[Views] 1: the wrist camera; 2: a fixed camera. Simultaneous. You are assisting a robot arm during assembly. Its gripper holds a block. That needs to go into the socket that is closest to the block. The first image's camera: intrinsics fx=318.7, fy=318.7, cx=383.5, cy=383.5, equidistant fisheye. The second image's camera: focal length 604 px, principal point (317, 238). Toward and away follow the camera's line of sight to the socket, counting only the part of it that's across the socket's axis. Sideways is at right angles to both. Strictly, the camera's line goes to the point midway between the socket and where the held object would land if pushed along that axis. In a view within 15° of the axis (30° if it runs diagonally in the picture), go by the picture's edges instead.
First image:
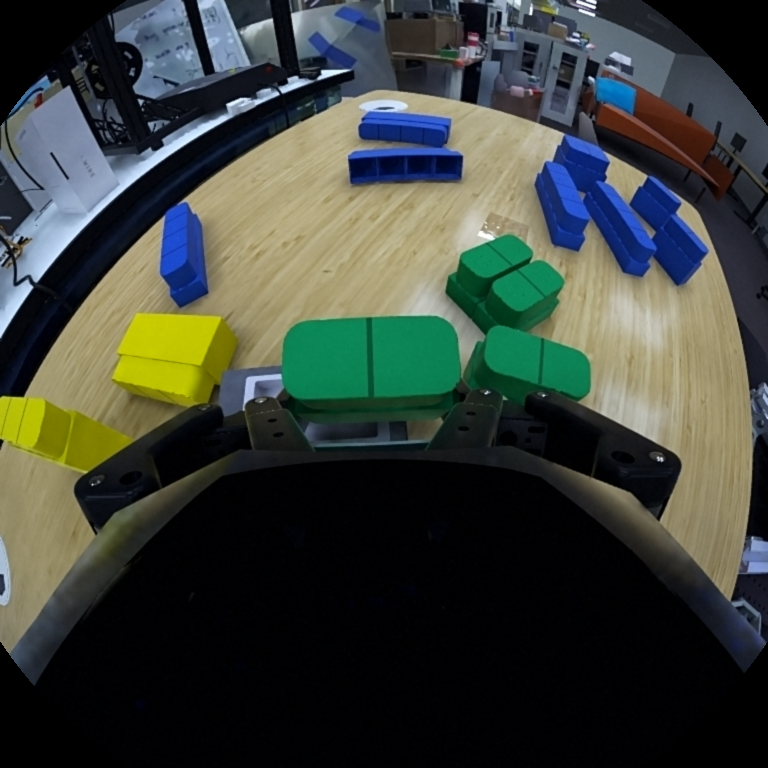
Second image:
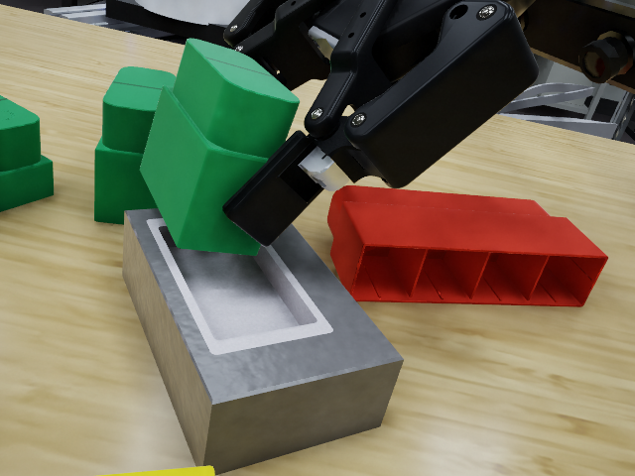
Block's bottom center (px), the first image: (374, 391)
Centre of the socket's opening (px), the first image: (311, 407)
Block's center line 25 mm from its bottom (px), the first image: (373, 379)
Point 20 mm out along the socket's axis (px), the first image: (301, 392)
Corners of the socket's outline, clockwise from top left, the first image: (255, 381), (373, 371), (378, 437), (249, 443)
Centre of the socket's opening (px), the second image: (232, 271)
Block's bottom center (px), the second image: (194, 209)
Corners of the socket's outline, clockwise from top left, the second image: (157, 226), (244, 219), (318, 322), (215, 341)
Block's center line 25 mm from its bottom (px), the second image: (213, 152)
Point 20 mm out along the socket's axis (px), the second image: (239, 223)
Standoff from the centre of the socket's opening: 6 mm
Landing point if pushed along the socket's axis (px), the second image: (193, 223)
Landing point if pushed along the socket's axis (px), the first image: (375, 396)
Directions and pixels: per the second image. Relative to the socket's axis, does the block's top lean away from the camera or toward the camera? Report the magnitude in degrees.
5° away
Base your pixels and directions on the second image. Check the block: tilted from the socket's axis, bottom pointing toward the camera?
Yes
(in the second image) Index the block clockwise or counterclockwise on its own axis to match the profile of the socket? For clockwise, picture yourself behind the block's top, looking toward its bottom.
Counterclockwise
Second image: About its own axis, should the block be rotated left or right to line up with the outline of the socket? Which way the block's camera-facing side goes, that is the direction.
Right
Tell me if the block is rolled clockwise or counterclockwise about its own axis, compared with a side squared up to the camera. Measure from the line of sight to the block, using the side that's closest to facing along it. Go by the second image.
Counterclockwise
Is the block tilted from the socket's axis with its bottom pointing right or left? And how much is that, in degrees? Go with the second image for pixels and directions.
11° left
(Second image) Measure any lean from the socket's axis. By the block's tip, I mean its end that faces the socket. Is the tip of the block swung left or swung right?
It's swung left.
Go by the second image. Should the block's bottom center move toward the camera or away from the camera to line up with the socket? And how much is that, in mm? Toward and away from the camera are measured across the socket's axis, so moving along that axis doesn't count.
30 mm toward
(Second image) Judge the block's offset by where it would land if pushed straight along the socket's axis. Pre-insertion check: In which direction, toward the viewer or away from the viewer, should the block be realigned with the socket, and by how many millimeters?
Toward the viewer, 30 mm
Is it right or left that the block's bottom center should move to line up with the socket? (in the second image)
Right
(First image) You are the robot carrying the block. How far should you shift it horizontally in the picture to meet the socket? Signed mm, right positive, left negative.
-33 mm
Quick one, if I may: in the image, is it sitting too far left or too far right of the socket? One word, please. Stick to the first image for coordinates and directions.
right
